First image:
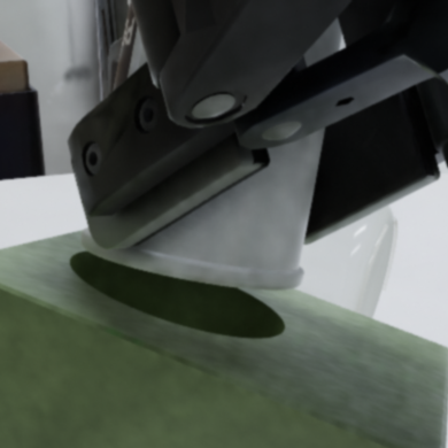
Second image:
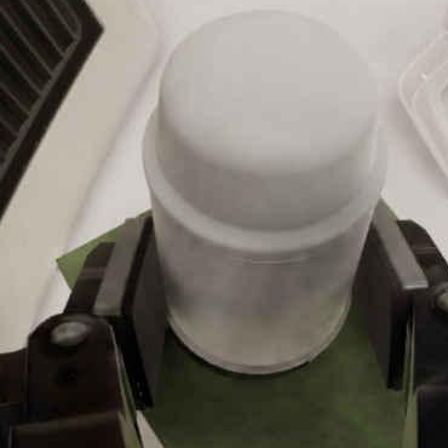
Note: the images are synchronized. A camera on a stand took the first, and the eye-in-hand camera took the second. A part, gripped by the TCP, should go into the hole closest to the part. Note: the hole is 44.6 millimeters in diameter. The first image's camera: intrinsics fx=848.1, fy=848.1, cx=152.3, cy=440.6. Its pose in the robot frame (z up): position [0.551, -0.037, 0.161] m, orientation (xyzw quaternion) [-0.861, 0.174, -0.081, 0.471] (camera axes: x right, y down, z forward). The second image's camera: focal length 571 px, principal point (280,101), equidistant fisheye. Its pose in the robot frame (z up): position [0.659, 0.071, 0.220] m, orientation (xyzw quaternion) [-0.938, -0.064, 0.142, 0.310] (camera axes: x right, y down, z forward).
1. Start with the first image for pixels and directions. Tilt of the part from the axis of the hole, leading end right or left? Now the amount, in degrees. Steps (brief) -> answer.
Leading end at (189,267)
10 mm back along its center line: (200,215)
If it were straight, that would be at (205,217)
The difference has a component of 5.6 px left
At about 5.2 px/mm, that's 5.6 / 5.2 = 1.1 mm
Its rear end leans asin(1.1 / 10) = 6° that way, so its leading end points right
=> 6 degrees right
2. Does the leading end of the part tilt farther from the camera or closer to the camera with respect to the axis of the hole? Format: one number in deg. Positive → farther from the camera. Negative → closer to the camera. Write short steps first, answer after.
Leading end at (189,267)
10 mm back along its center line: (200,215)
If it were straight, that would be at (205,217)
The difference has a component of 0.7 px farther from the camera
At about 0.86 px/mm, that's 0.7 / 0.86 = 0.8 mm
Its rear end leans asin(0.8 / 10) = 5° that way, so its leading end points closer to the camera
=> -5
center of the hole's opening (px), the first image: (178,291)
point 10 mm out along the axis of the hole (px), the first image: (194,243)
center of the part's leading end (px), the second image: (255,284)
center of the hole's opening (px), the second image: (252,288)
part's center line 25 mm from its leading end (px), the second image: (260,233)
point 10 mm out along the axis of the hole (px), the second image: (254,277)
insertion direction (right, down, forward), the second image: [-0.10, 0.55, 0.83]
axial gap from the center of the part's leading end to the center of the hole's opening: 5.3 mm
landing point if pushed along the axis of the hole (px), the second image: (254,290)
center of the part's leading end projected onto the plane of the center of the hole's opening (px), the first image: (181,292)
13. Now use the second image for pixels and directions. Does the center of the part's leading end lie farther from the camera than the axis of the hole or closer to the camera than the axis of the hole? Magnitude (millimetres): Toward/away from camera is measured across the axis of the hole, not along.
0.3 mm closer
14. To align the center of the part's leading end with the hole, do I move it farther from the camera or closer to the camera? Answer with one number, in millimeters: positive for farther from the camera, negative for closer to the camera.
0.3
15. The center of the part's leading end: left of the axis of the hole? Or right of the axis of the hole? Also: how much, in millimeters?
0.6 mm right
